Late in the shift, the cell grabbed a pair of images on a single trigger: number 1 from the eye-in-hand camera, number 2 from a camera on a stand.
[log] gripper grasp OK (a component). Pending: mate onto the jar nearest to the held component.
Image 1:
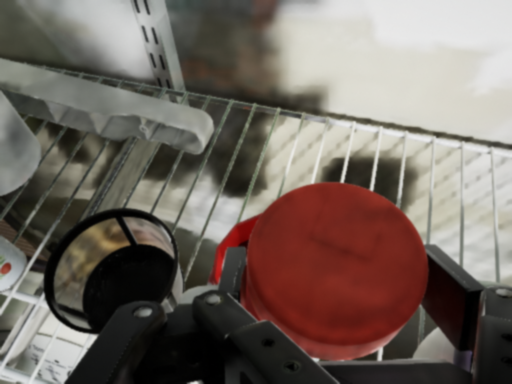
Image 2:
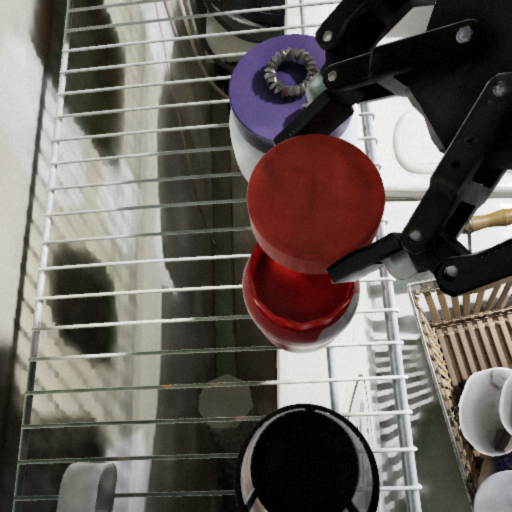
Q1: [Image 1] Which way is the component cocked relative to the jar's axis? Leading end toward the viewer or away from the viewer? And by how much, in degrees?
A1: 0 degrees
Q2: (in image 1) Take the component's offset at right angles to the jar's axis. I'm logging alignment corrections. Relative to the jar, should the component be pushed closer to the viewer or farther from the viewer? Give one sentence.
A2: It should be pushed farther from the viewer.
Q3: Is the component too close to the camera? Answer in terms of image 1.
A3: Yes.
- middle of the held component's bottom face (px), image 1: (328, 276)
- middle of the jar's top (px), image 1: (275, 265)
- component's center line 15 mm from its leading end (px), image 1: (333, 261)
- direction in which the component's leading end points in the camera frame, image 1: [0.03, 0.55, 0.83]
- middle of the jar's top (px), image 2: (301, 270)
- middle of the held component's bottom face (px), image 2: (313, 212)
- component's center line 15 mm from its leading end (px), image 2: (314, 200)
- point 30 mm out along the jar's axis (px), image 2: (302, 253)
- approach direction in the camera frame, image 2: [0.08, 0.29, 0.95]
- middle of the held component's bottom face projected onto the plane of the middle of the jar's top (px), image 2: (312, 227)
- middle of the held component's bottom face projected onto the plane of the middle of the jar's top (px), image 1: (323, 294)
